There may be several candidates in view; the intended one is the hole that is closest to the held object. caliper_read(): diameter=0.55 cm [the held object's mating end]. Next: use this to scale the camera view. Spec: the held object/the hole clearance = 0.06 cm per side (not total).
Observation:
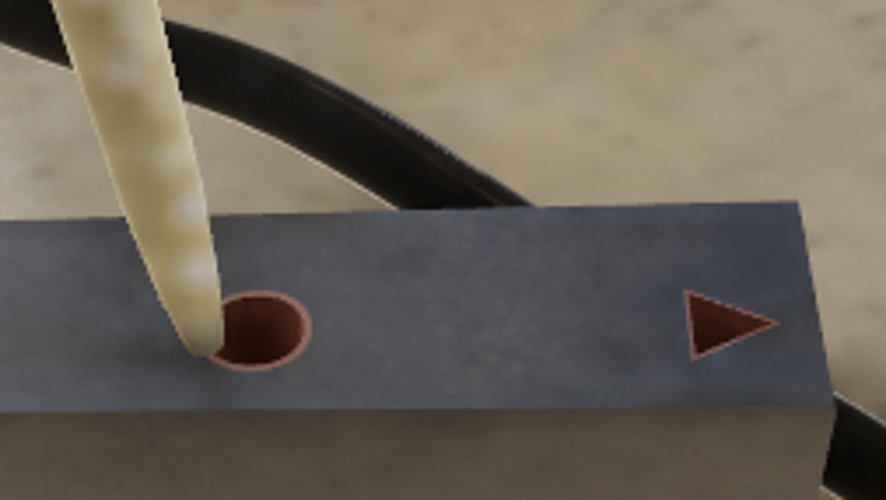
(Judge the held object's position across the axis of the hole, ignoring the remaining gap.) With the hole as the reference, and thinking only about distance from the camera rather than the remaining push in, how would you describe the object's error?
Closer to the camera than the target
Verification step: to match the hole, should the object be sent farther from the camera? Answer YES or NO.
YES
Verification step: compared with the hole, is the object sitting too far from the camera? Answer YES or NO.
NO
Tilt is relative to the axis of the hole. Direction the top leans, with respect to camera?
Toward the camera.
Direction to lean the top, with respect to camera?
Away from the camera.
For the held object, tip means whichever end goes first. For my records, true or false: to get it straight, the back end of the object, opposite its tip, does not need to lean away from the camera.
False
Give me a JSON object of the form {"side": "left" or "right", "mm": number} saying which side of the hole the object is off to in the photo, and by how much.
{"side": "left", "mm": 3}
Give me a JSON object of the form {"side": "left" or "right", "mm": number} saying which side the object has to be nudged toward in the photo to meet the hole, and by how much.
{"side": "right", "mm": 3}
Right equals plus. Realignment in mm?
3 mm
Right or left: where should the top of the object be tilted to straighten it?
right
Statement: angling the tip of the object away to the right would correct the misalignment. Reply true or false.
false
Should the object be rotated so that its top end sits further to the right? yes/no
yes
